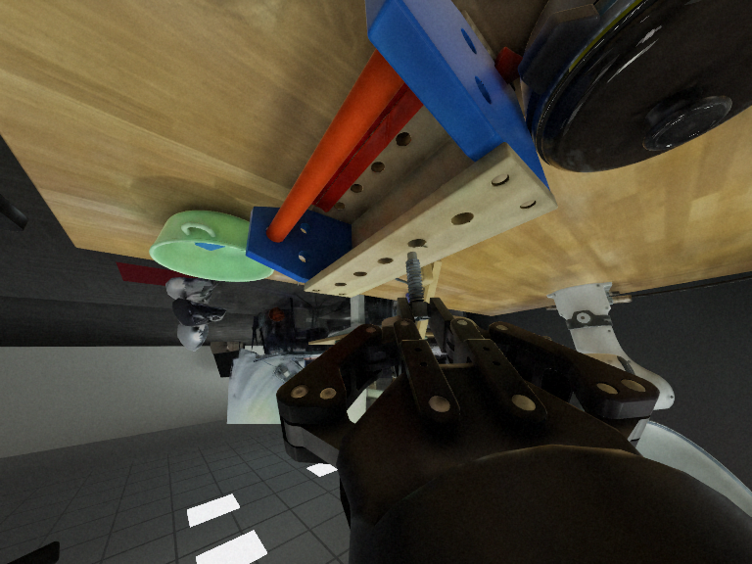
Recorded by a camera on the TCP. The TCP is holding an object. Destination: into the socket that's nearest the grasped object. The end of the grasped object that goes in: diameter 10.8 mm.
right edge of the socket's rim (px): (426, 242)
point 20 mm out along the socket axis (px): (419, 266)
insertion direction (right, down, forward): [-0.06, -0.95, 0.32]
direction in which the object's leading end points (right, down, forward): [-0.04, -0.94, 0.33]
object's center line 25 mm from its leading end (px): (414, 283)
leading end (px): (411, 253)

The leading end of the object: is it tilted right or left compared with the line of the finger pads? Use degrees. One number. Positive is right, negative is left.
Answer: -1

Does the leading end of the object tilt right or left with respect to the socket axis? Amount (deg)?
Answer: 1° right

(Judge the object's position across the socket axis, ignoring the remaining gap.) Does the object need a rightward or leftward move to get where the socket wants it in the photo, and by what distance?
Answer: Rightward, 4.7 mm

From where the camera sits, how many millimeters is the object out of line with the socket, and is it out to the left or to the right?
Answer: 4.7 mm, to the left
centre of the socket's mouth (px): (416, 243)
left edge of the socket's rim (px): (407, 244)
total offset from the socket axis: 5.2 mm
